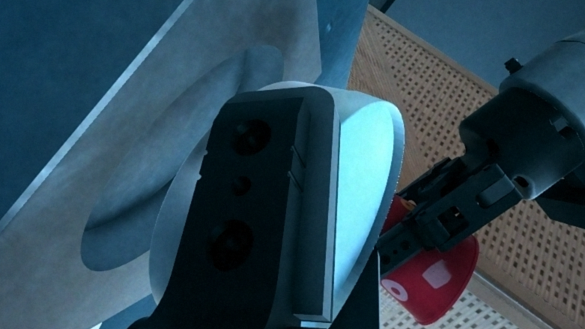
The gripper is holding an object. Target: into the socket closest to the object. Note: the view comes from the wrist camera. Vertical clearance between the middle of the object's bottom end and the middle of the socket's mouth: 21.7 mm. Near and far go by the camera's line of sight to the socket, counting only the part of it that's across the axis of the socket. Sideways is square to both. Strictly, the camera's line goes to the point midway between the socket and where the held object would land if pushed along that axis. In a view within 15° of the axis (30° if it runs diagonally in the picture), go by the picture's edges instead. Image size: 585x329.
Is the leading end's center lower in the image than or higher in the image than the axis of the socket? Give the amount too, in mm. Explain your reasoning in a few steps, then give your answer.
Leading end at (258, 200), socket at (202, 157)
Gap along the axis ≈ 21.7 mm
Pushed straight in, it lands at (202, 155)
Its miss has a component of 1.6 px toward the top of the picture
Scale that way ≈ 3.42 px/mm
Offset = 1.6 / 3.42 = 0.5 mm
Final answer: higher, 0.5 mm

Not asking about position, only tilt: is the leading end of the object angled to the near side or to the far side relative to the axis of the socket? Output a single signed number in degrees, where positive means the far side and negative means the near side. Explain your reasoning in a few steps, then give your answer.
If it were straight, the object would be seen about 83° from end-on
It's seen about 60° from end-on
Its back end leans 83 - 60 = 23° to the near side, so its leading end points to the far side
Final answer: 23

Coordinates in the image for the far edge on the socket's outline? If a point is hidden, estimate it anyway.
(226, 176)

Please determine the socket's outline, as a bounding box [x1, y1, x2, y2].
[80, 44, 283, 271]

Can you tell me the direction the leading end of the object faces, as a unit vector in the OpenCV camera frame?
[-0.81, -0.34, 0.48]

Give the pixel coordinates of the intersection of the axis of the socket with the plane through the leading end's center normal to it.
(258, 202)
